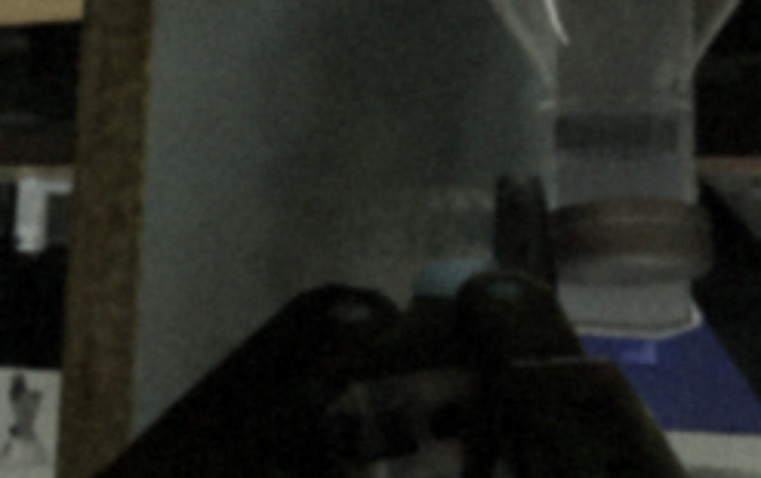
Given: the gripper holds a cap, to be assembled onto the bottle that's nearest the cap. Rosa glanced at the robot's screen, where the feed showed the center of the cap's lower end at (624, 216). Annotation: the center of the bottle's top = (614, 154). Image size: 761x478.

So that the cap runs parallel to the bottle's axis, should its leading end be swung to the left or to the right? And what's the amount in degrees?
right, 3°

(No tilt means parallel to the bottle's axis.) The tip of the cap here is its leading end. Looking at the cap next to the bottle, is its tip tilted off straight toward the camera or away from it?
Its tip is tilted off away from the camera.

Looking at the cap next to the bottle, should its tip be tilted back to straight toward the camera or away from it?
Its tip should be tilted back toward the camera.

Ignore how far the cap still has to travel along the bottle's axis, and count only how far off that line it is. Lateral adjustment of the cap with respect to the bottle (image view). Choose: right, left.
Left

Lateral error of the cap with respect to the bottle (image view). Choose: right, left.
Right

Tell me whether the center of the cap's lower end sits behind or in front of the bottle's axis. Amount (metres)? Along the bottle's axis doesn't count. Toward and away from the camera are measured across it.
Can't tell exactly from this view: probably between 0.024 m in front and 0.002 m in front. A closer look or another angle would help.

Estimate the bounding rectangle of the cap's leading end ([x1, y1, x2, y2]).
[540, 198, 710, 231]

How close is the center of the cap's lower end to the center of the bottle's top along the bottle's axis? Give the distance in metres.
0.011 m

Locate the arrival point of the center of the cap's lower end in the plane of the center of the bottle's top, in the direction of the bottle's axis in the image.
(623, 148)
